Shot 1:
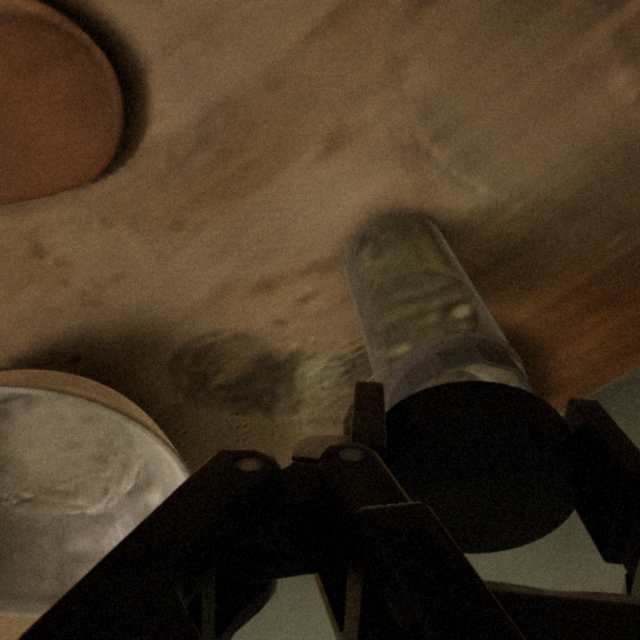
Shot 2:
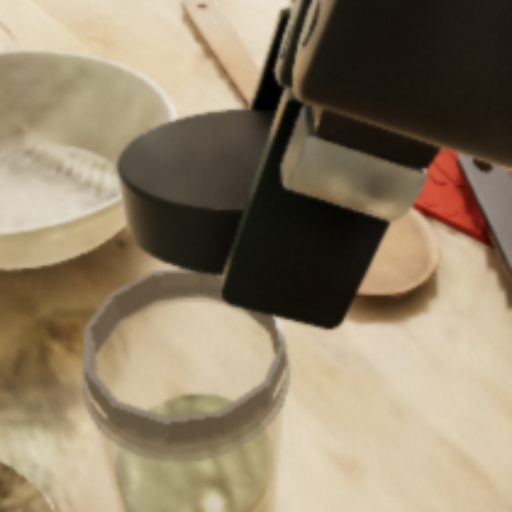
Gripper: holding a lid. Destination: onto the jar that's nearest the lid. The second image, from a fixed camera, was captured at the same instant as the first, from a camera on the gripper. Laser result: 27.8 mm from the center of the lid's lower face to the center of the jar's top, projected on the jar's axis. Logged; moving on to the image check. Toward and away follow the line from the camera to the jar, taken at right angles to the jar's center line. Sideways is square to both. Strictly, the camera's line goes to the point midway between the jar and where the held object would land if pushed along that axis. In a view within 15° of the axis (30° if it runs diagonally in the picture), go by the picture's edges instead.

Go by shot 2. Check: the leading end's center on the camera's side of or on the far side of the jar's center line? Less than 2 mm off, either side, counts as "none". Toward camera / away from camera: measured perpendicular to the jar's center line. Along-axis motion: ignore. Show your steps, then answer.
Shot 2: leading end at (254, 209), jar at (185, 335)
Shot 1: leading end at (467, 453), jar at (465, 418)
Let g be the gap along the axis, d the offset away from shot 2's camera, and s the offset to the right in shot 2
s ≈ 14.9 mm
In shot 2 it looks 24.1 mm out along the axis: 0.64 g + 0.77 d - 0.06 s = 24.1
In shot 1 it looks 8.2 mm out along the axis: 0.73 g - 0.26 d - 0.63 s = 8.2
Solving: g = 27.5 mm, d = 9.6 mm
So: Far side
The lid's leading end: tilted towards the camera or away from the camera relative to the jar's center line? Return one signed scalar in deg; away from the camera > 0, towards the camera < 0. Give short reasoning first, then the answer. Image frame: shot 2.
If it were straight, the lid would be seen about 50° from end-on
It's seen about 63° from end-on
Its rear end leans 63 - 50 = 13° away from the camera, so its leading end points towards the camera
So: -13
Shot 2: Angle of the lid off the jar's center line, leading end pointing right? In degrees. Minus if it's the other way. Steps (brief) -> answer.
Leading end at (254, 209)
10 mm back along its center line: (251, 163)
If it were straight, that would be at (255, 169)
The difference has a component of 2.7 px left
At about 5.19 px/mm, that's 2.7 / 5.19 = 0.5 mm
Its rear end leans asin(0.5 / 10) = 3° that way, so its leading end points right
So: 3
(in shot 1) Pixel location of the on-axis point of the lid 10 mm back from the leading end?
(471, 485)
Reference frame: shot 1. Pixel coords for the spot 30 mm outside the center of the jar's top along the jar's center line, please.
(500, 495)
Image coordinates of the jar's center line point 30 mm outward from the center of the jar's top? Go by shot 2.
(177, 234)
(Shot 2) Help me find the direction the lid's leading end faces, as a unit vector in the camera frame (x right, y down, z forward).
[0.00, 0.84, 0.55]
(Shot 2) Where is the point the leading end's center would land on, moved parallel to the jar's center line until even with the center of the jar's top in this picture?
(251, 301)
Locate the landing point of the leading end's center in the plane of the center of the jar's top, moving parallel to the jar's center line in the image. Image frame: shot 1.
(437, 384)
